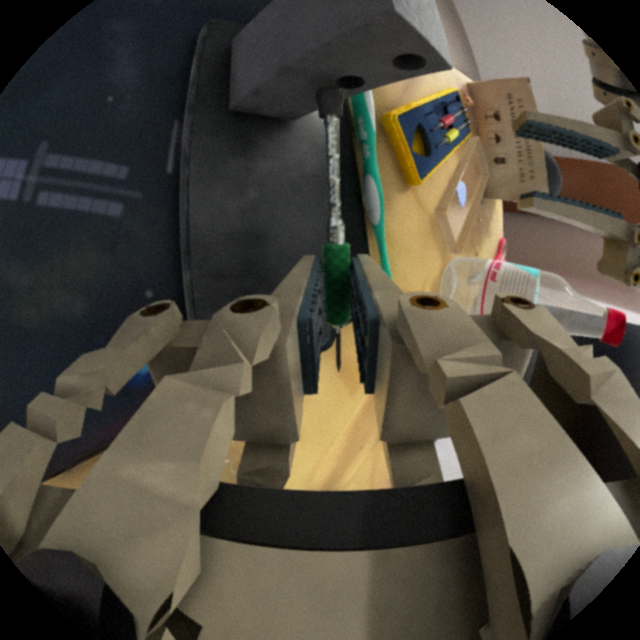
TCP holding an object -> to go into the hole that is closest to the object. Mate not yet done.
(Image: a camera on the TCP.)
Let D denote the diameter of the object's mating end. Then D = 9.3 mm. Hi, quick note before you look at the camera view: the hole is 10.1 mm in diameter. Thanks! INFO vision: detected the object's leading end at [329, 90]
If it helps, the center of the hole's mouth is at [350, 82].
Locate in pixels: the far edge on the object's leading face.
[329, 94]
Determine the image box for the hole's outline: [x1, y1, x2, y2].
[334, 75, 365, 88]
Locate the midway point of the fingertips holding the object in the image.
[336, 282]
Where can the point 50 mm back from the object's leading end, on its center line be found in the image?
[335, 231]
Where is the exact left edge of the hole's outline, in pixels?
[334, 83]
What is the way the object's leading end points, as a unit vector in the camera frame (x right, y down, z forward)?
[-0.05, -0.89, -0.46]
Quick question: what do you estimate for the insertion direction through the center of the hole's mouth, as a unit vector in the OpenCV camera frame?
[-0.04, -0.94, -0.35]
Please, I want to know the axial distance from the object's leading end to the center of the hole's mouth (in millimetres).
4.6 mm
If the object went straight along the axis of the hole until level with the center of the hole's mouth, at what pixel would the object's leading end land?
[328, 79]
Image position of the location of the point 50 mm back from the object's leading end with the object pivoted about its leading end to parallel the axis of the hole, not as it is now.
[335, 233]
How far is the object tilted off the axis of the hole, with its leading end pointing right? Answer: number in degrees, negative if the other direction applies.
0
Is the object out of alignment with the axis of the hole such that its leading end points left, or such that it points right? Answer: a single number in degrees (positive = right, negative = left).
0
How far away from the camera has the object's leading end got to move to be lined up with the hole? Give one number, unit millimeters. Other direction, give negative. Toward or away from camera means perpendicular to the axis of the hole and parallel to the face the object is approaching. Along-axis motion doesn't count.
2.8
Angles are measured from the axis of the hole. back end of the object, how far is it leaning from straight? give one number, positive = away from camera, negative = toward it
+7°
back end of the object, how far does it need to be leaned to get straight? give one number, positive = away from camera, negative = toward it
-7°
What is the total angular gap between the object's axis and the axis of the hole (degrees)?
7°
